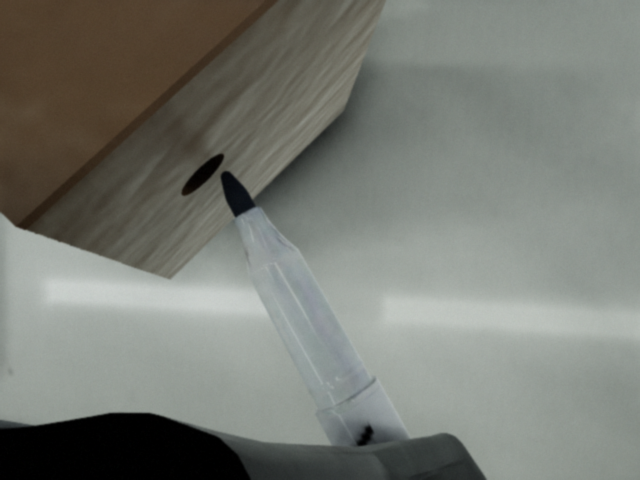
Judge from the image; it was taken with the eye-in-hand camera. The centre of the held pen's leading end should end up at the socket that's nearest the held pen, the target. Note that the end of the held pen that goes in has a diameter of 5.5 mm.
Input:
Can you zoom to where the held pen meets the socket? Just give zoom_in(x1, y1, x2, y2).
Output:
zoom_in(150, 100, 420, 370)
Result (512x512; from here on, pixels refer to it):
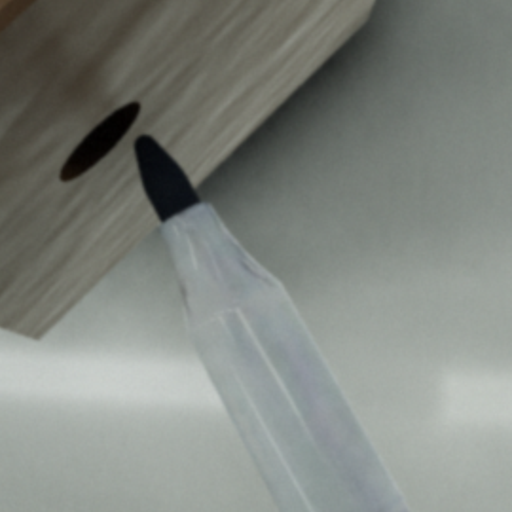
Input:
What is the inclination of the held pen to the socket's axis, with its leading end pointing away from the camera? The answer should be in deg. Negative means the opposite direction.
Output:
+2
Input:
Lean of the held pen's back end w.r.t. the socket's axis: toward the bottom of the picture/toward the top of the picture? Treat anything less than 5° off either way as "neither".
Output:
Down
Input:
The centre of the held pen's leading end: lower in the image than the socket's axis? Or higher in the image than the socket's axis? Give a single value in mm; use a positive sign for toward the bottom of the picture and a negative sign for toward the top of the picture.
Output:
-2.4
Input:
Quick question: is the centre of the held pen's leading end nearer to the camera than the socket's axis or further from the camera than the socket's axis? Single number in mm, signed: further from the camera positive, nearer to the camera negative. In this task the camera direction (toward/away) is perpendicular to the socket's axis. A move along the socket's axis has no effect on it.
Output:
0.0
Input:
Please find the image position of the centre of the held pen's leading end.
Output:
[139, 136]
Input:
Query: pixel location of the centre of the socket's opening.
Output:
[100, 142]
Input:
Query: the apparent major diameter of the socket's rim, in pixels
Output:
110 px
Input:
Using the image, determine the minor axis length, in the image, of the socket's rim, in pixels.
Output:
27 px
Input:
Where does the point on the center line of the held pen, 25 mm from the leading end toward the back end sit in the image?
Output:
[299, 427]
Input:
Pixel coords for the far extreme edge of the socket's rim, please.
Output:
[110, 150]
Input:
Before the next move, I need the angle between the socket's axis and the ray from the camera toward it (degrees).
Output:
76°
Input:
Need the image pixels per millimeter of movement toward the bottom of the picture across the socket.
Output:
13.3
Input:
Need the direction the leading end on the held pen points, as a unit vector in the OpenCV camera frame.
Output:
[-0.48, -0.87, 0.07]
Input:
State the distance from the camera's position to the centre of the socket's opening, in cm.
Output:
8.4 cm
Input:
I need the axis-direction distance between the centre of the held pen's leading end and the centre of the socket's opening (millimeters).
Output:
1.8 mm
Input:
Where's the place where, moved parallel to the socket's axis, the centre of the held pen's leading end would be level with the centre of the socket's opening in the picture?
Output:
[122, 119]
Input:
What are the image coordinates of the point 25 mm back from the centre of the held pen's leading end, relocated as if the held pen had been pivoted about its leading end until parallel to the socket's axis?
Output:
[376, 367]
